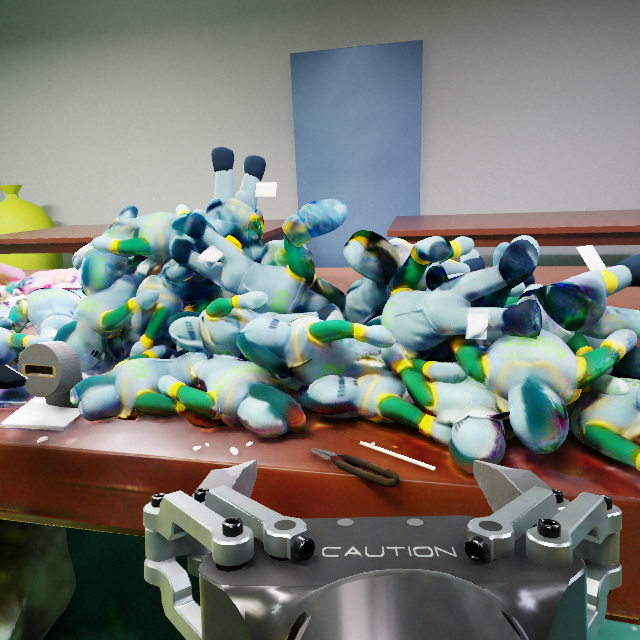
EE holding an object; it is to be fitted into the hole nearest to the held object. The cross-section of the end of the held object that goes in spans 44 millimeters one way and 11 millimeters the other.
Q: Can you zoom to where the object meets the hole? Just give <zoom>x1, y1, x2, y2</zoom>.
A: <zoom>0, 310, 100, 410</zoom>
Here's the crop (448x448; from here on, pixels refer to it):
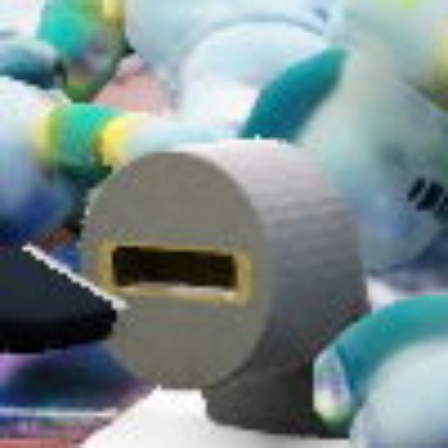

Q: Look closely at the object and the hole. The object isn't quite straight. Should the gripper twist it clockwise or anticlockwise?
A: anticlockwise

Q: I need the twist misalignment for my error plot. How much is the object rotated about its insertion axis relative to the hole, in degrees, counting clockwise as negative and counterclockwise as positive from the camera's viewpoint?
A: -21°

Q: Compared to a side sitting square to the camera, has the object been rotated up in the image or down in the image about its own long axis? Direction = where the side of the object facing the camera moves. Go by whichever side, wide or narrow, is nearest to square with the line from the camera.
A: down

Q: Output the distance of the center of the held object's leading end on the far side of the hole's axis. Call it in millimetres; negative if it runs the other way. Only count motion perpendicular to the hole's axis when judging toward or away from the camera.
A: +0.1

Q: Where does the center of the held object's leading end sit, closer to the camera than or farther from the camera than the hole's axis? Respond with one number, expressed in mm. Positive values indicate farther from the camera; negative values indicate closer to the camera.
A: +0.1

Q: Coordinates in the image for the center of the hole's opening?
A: (174, 271)

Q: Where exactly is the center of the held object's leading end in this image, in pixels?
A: (75, 288)

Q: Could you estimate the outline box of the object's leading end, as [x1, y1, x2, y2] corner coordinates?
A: [21, 243, 131, 335]

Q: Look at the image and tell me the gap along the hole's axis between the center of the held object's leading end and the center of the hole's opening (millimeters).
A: 32.1

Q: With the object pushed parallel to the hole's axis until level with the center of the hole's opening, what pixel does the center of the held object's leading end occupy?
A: (173, 271)
